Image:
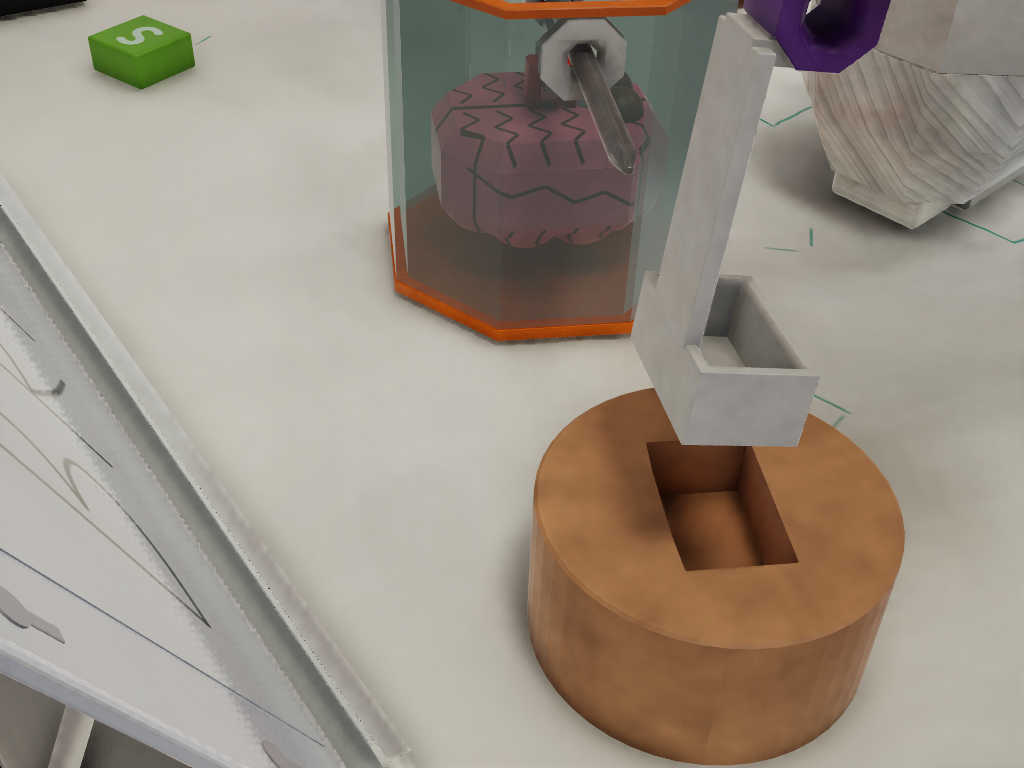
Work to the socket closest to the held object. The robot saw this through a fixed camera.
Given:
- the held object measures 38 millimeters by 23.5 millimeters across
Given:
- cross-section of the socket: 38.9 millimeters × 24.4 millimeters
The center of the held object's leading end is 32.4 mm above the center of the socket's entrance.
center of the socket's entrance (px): (717,499)
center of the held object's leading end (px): (709,389)
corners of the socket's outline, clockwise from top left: (643,442), (747,436), (799,562), (682,571)
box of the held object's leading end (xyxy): [629, 337, 797, 447]
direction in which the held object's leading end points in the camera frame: [-0.14, 0.84, 0.53]
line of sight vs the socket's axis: 46°
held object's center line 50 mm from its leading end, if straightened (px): (747,164)
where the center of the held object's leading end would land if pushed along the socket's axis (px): (689,506)
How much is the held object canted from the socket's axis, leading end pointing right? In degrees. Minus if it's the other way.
-5
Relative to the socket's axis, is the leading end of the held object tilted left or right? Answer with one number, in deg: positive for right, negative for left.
-5
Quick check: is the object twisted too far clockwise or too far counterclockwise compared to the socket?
counterclockwise
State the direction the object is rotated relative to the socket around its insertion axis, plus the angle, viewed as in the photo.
counterclockwise, 2°
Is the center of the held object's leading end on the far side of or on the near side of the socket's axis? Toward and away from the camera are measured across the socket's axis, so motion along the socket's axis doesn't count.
near side
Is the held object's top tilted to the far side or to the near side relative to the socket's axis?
far side
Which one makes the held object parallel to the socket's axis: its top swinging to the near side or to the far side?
near side
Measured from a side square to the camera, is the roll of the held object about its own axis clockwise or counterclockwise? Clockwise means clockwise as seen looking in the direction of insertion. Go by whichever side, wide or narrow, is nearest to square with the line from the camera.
counterclockwise
